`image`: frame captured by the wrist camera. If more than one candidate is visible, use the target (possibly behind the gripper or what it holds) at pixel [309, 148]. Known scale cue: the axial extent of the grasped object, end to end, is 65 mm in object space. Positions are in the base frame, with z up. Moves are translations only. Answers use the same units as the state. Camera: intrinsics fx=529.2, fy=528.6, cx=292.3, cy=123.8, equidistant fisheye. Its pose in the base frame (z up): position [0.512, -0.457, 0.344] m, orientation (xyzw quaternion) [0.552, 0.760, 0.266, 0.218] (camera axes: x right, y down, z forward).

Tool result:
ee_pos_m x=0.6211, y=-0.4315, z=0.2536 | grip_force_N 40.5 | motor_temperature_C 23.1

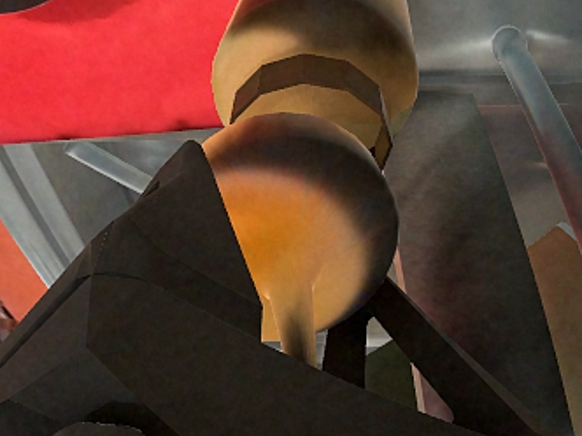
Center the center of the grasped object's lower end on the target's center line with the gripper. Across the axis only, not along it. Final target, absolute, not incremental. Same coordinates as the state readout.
x=0.6255, y=-0.4220, z=0.2536
